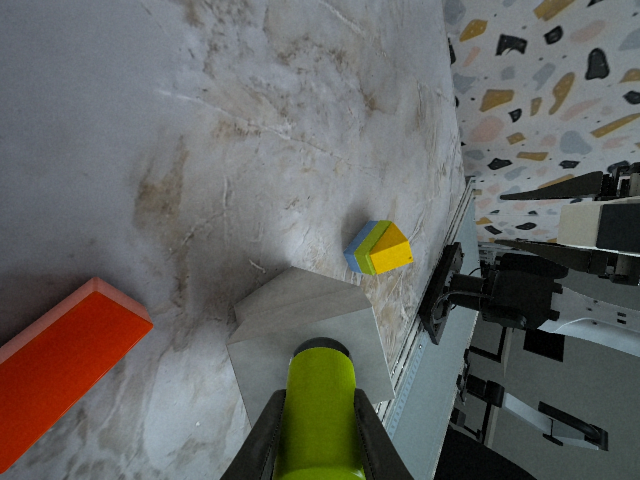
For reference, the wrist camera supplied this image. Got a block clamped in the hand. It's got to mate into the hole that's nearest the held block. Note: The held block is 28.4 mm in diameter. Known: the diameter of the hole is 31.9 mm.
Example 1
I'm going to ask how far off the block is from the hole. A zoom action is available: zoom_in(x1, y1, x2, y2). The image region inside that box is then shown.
zoom_in(160, 180, 460, 480)
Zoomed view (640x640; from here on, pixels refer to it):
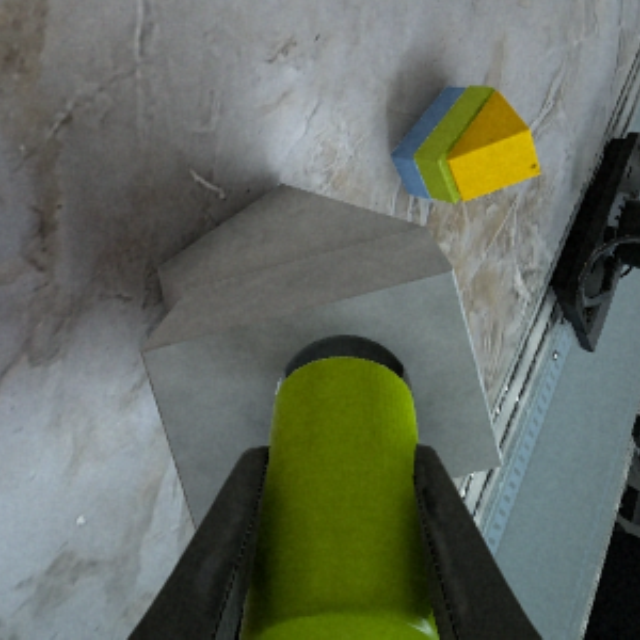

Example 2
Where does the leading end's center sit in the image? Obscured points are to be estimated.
(343, 403)

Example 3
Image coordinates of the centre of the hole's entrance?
(344, 401)

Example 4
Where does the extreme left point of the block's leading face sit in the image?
(275, 402)

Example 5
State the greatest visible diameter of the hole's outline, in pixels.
138 px

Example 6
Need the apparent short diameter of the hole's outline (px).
132 px

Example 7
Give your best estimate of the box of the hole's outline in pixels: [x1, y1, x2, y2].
[275, 335, 413, 467]

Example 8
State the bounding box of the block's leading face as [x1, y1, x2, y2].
[275, 353, 412, 446]

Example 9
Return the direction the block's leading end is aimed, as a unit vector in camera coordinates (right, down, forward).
[0.01, -0.41, 0.91]

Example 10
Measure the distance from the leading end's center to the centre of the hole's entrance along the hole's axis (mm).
11 mm

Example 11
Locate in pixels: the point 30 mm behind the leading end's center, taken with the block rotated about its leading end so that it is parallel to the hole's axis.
(346, 536)

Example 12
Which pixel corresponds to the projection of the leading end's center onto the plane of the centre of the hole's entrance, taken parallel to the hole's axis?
(343, 372)

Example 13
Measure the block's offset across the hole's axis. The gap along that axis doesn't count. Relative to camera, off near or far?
Near

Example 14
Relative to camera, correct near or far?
Far

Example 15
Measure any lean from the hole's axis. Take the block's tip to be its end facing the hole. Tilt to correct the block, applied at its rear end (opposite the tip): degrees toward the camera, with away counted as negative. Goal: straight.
20°

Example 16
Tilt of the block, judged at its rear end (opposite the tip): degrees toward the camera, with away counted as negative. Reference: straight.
-20°
